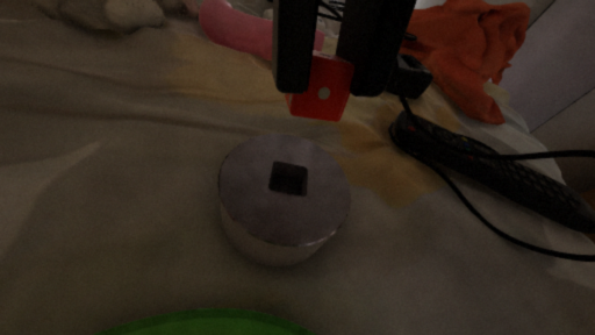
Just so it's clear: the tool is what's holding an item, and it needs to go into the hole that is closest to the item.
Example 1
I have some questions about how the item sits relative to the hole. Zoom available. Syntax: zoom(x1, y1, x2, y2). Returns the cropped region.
zoom(190, 40, 390, 240)
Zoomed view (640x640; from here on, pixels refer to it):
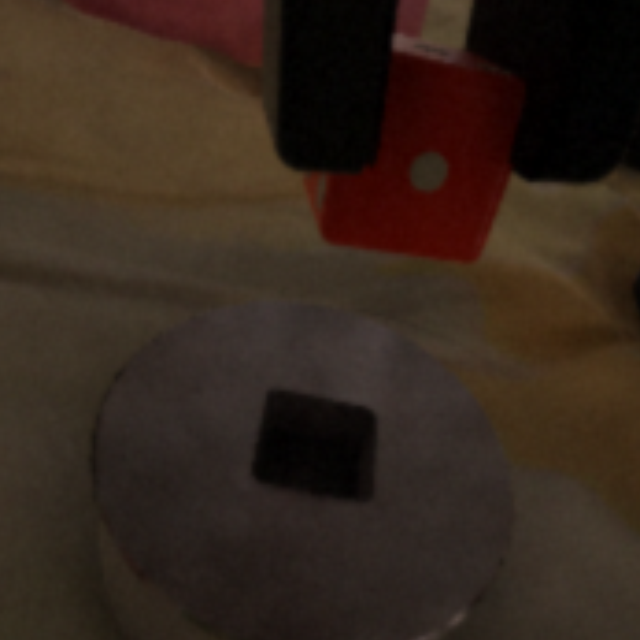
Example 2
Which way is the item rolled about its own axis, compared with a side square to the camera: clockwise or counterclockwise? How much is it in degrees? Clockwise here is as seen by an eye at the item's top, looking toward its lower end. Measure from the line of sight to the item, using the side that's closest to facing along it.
counterclockwise, 18°
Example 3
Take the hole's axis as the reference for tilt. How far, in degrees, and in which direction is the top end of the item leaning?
4° to the left
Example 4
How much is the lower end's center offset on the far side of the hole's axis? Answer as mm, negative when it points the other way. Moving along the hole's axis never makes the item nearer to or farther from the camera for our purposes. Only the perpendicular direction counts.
1.8
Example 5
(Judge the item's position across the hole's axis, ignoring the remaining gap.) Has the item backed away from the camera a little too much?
Yes
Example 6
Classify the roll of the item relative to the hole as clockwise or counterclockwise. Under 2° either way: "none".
counterclockwise
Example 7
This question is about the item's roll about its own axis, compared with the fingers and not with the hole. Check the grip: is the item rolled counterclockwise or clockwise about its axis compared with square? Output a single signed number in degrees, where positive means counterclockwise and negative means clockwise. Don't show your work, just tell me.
0
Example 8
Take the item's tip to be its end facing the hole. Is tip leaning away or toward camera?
toward
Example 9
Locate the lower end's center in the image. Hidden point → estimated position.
[384, 226]
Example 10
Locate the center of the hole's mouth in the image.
[318, 442]
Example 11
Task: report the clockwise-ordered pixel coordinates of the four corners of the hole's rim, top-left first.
[267, 386], [377, 409], [374, 504], [249, 481]
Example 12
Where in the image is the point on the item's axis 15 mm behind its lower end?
[428, 55]
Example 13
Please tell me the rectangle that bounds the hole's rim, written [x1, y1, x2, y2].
[249, 386, 377, 504]
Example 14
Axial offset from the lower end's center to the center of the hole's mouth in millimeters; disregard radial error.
33.4 mm
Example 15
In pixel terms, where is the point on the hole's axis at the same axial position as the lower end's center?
[391, 239]
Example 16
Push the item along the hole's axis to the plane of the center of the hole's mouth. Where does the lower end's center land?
[314, 430]
